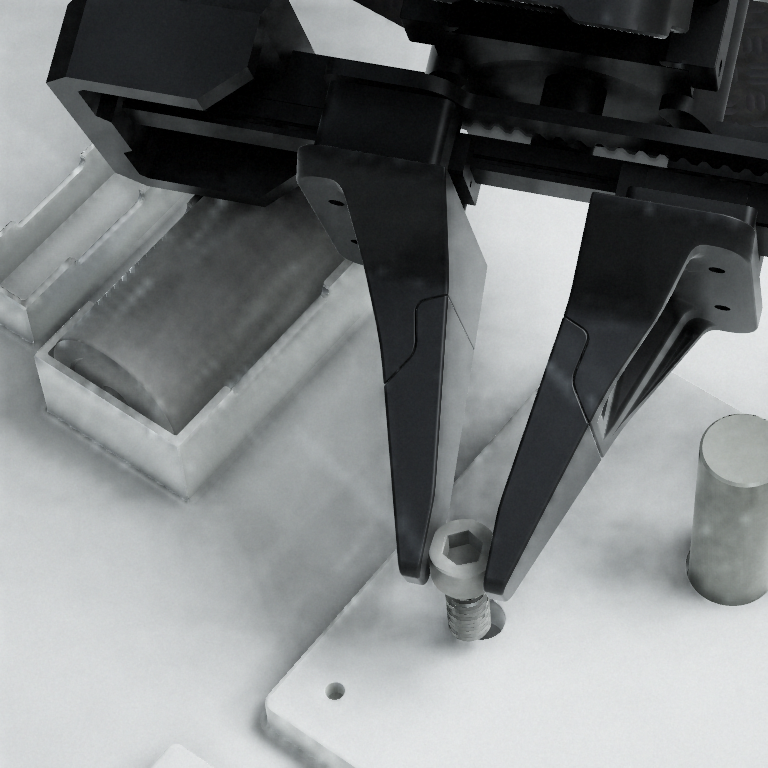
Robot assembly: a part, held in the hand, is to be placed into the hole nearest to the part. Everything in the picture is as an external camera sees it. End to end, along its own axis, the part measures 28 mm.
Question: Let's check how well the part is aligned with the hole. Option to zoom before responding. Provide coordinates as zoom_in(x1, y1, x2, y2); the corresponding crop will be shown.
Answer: zoom_in(340, 500, 530, 690)
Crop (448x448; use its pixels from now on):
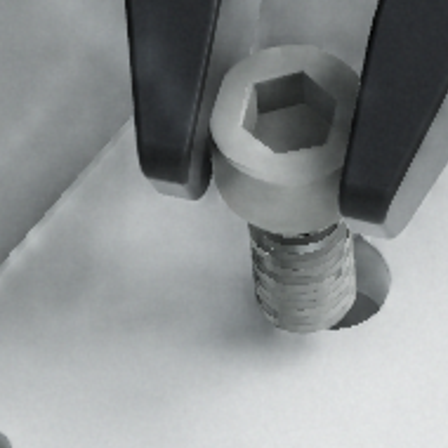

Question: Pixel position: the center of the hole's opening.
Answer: (334, 280)

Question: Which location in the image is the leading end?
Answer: (306, 293)

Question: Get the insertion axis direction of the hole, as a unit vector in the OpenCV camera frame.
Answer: [0.05, 0.57, 0.82]

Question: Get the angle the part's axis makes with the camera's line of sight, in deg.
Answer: 30°

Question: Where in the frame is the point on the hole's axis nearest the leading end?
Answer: (333, 255)

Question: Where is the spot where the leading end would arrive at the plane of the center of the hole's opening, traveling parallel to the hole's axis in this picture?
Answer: (307, 318)

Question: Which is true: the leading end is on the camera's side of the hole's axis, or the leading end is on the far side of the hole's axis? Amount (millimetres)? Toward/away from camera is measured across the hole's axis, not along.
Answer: camera's side, 3.5 mm

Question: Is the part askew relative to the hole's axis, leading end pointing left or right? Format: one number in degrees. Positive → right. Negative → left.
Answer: 1

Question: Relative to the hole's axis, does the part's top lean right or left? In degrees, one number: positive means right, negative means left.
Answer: -1

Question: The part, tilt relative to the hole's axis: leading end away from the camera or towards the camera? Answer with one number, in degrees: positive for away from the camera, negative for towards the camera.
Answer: 0
